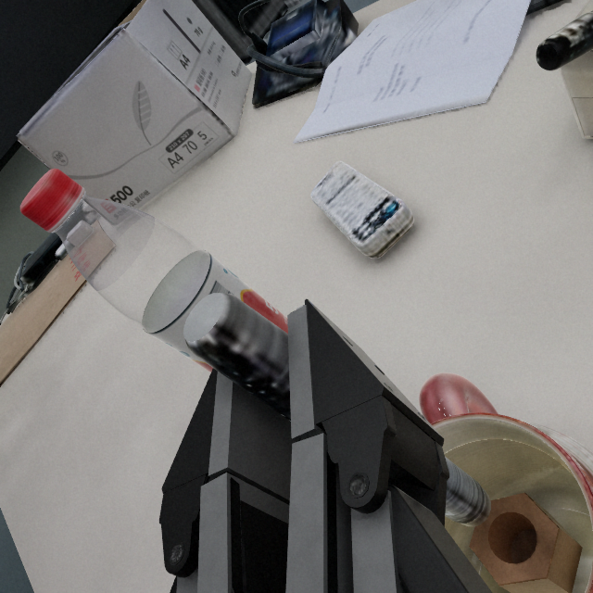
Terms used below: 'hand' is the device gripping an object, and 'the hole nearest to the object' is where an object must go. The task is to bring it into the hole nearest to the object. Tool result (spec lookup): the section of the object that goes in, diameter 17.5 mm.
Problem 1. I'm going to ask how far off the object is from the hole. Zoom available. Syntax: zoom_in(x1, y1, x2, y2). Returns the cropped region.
zoom_in(430, 443, 580, 593)
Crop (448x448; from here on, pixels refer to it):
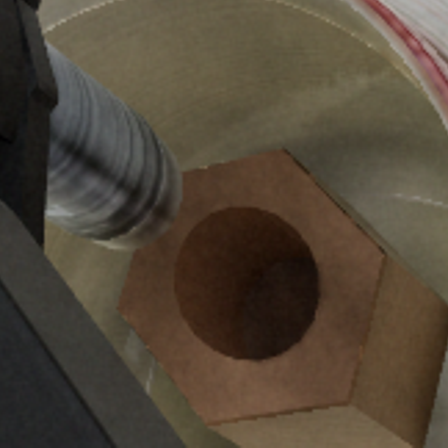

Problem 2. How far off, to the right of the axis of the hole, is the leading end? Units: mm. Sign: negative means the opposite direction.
-4.1

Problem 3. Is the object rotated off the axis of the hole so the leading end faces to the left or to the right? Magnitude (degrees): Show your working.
Leading end at (129, 190)
10 mm back along its center line: (95, 166)
If it were straight, that would be at (93, 164)
The difference has a component of 1.4 px to the right
At about 7.47 px/mm, that's 1.4 / 7.47 = 0.2 mm
Its tail end leans asin(0.2 / 10) = 1° that way, so its leading end points to the left
Answer: 1° left

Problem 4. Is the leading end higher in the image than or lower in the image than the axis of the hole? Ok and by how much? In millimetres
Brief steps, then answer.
Leading end at (129, 190), hole at (244, 281)
Gap along the axis ≈ 22.9 mm
Pushed straight in, it lands at (203, 244)
Its miss has a component of 46.1 px toward the top of the picture
Scale that way ≈ 7.72 px/mm
Offset = 46.1 / 7.72 = 6.0 mm
Answer: 6.0 mm higher

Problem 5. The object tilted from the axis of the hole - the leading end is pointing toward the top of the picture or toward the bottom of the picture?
up

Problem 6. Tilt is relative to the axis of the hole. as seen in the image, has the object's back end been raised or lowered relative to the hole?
it's been lowered.
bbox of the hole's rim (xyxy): [174, 206, 319, 360]
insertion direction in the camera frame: [0.64, 0.55, 0.54]
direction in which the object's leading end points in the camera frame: [0.62, 0.53, 0.57]
